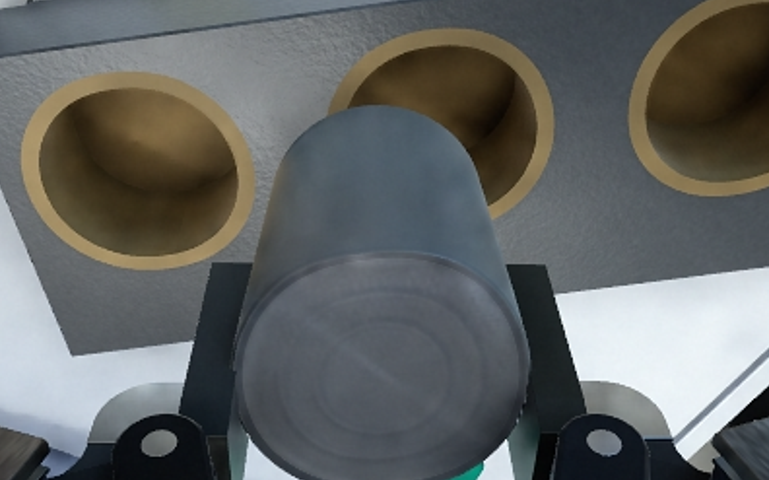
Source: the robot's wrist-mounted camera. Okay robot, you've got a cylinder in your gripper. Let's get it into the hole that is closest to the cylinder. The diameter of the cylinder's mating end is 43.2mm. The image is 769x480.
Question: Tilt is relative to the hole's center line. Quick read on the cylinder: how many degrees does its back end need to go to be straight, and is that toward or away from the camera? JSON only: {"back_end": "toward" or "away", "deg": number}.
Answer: {"back_end": "away", "deg": 7.2}

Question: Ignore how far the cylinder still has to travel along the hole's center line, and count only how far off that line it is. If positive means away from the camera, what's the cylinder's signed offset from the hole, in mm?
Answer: +1.1 mm

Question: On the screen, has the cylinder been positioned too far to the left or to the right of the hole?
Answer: It has been positioned too far to the left.
